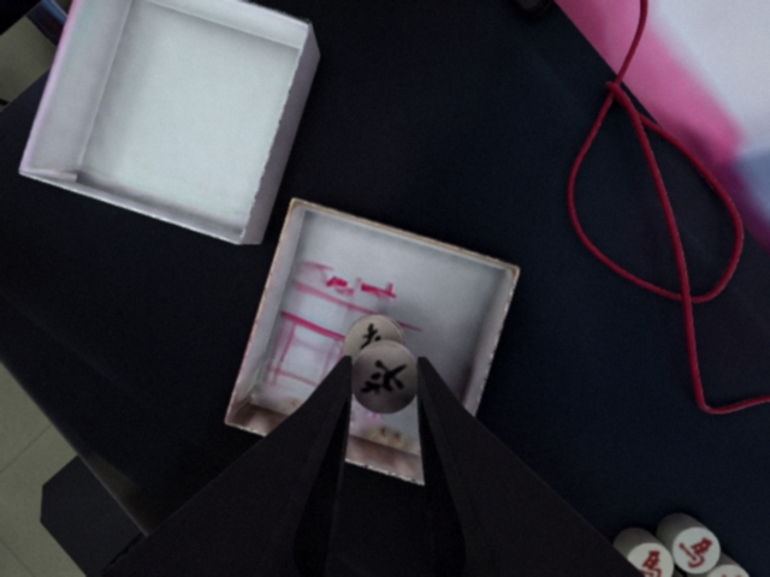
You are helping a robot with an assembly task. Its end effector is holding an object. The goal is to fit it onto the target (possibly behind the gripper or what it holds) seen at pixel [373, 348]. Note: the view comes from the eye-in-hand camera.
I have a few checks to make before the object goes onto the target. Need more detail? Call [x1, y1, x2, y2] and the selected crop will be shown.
[300, 290, 450, 440]
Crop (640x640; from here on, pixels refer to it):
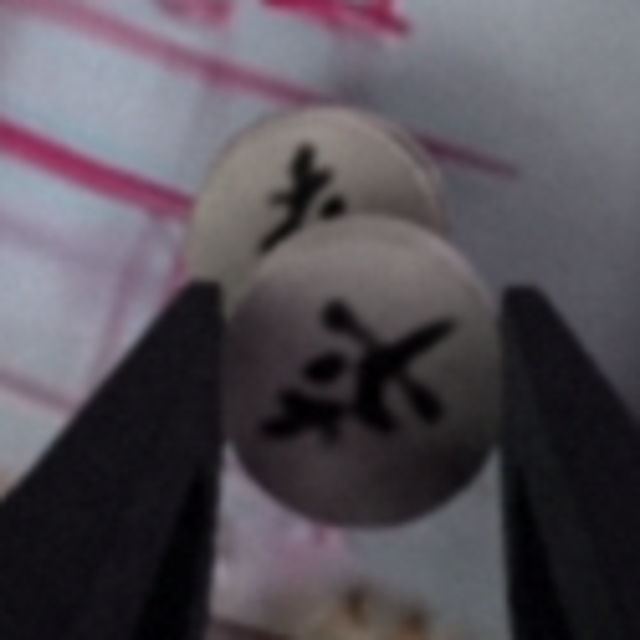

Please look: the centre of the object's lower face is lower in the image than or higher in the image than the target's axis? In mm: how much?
8 mm lower

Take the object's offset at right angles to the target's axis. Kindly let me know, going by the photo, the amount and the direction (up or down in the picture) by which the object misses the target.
Down, 8 mm
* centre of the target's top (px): [312, 251]
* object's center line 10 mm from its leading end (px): [362, 384]
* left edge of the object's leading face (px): [227, 348]
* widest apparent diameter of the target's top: 260 px
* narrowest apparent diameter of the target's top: 254 px

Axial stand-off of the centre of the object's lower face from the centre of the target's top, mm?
Unclear when looking along the axis: about 2 to 16 mm. A side view would help.
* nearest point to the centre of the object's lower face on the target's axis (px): [309, 265]
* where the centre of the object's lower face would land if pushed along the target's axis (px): [364, 331]
